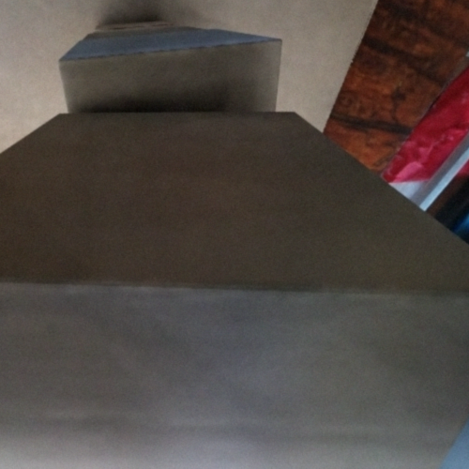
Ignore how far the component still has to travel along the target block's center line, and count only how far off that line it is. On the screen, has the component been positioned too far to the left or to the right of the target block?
It has been positioned too far to the left.
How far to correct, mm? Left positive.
-7.3 mm
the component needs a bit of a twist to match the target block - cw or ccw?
ccw
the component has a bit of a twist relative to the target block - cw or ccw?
cw
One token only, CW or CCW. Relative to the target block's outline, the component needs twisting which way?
CCW
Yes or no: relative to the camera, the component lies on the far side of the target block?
Yes
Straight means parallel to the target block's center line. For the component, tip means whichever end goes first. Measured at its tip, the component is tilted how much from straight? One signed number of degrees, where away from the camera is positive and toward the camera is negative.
+6°
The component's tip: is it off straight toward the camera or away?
Away, by 6°.
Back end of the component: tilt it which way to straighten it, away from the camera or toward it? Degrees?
Away from the camera, 6°
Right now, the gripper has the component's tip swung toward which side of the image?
Right
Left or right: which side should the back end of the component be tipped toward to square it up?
Right
